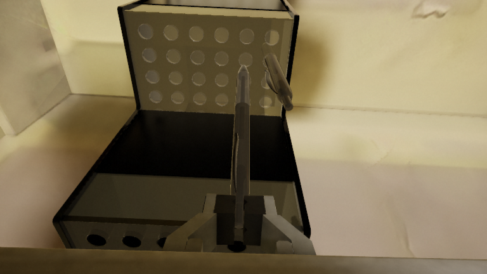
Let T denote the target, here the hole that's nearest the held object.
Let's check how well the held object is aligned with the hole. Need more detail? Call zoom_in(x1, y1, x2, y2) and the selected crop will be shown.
zoom_in(200, 0, 300, 100)
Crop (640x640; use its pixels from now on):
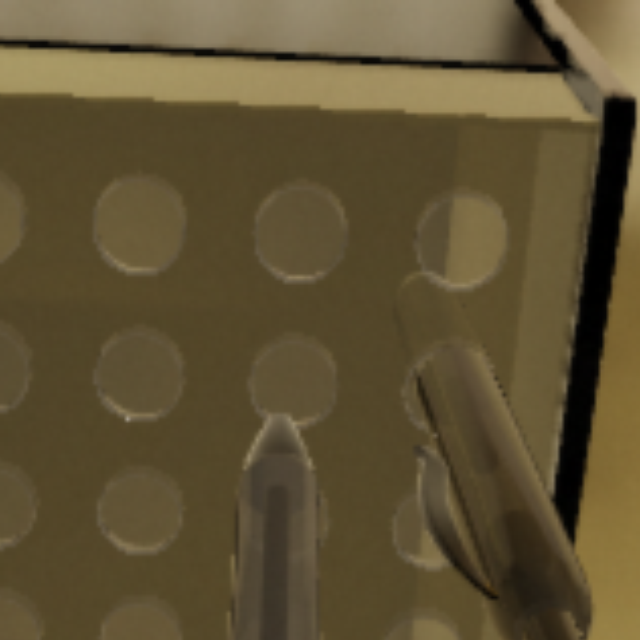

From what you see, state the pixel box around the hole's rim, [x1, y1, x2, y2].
[252, 345, 334, 425]

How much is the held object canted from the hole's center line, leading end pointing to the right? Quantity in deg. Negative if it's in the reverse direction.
-1

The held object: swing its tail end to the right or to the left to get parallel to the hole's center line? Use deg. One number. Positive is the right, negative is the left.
-1

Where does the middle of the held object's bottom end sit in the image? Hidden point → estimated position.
[280, 421]

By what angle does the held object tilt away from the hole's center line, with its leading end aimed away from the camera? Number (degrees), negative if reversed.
-12

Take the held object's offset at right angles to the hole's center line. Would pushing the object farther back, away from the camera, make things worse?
Yes

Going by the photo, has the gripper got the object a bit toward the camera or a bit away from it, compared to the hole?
A bit away from the camera, 4.1 mm.

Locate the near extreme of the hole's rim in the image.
[296, 344]

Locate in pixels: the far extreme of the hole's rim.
[290, 426]

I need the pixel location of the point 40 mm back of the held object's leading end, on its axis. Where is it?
[274, 607]

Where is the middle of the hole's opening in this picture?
[293, 385]

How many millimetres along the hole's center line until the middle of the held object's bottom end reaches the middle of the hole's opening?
2.6 mm

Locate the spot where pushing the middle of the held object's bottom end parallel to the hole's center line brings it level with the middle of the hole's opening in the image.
[280, 414]

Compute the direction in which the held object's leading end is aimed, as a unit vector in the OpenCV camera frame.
[0.02, -0.72, 0.69]
